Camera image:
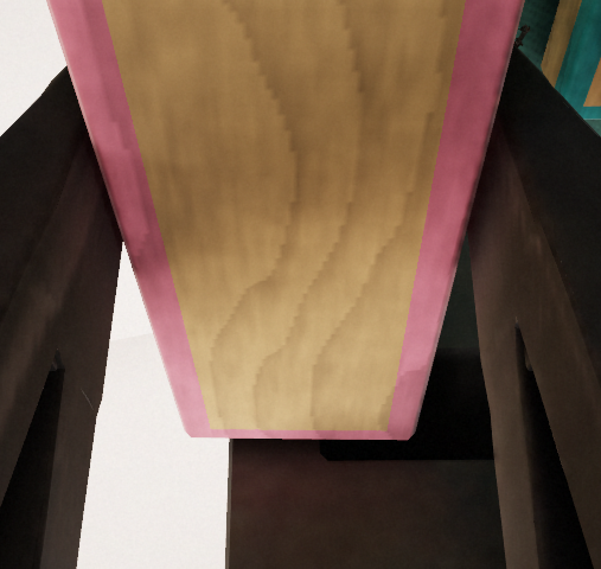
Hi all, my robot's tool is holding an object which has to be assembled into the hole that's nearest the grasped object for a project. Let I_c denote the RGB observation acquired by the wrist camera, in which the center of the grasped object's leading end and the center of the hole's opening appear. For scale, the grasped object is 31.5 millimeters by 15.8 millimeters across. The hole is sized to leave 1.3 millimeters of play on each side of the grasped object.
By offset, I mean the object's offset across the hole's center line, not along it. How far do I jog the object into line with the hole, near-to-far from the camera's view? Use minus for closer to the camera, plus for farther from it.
+3.9 mm
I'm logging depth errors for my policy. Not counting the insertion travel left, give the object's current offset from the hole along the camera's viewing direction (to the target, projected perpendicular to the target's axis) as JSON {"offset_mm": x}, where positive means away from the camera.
{"offset_mm": -3.9}
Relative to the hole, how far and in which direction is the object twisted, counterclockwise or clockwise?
It's twisted 2° clockwise.
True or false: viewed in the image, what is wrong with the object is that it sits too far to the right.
False
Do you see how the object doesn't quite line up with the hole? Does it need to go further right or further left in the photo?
It needs to go further right.
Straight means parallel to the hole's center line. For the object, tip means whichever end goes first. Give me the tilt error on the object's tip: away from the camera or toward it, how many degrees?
Away from the camera, 4°
